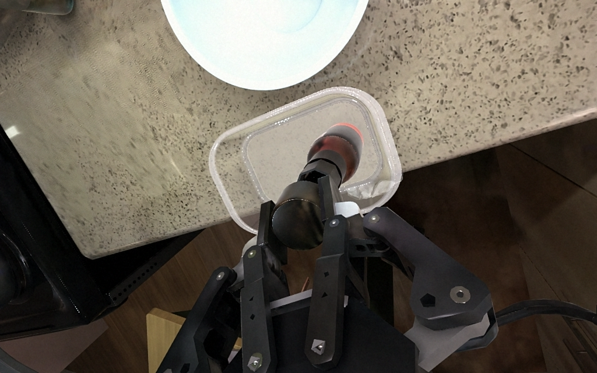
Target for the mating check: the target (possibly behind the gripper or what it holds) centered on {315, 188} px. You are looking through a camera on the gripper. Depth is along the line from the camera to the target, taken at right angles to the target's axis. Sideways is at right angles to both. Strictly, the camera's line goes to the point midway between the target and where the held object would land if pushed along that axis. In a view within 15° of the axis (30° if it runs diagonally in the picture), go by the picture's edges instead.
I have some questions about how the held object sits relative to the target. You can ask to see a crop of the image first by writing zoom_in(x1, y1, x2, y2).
zoom_in(250, 150, 350, 250)
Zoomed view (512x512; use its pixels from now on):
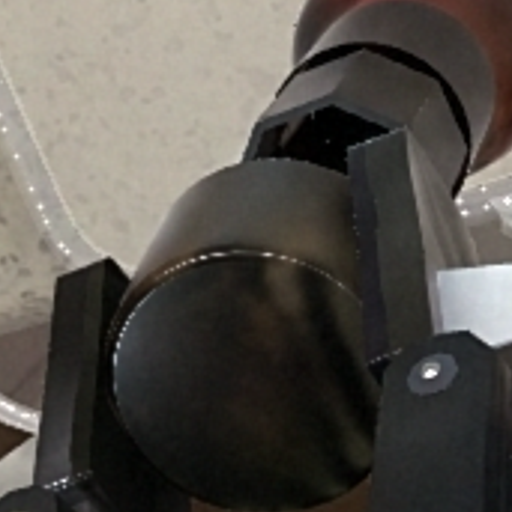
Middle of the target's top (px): (335, 198)
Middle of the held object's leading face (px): (282, 286)
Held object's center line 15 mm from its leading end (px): (266, 343)
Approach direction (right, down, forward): [0.26, -0.34, 0.90]
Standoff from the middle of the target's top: 17.8 mm
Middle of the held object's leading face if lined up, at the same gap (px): (304, 249)
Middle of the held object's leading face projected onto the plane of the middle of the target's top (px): (314, 233)
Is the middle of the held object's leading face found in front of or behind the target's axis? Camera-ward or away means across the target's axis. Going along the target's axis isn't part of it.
Behind
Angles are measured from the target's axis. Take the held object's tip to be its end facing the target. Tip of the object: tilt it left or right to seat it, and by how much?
Right by 7°
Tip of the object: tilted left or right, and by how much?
Left by 7°
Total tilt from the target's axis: 7°
